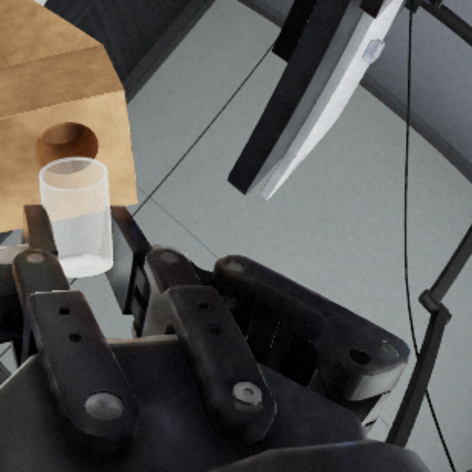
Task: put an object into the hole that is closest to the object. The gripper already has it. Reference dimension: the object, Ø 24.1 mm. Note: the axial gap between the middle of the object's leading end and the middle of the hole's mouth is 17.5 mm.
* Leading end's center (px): [73, 174]
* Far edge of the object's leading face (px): [77, 189]
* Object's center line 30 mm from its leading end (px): [79, 255]
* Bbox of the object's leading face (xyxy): [39, 156, 107, 189]
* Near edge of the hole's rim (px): [60, 123]
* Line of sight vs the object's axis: 62 degrees
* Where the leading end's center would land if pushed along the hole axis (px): [66, 144]
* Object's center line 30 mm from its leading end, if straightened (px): [86, 236]
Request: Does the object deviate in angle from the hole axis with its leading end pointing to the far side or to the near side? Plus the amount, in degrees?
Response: Near side, 21 degrees
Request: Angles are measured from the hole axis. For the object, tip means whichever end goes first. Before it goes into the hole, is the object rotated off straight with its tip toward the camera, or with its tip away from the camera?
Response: It's rotated with its tip toward the camera.
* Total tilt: 22 degrees
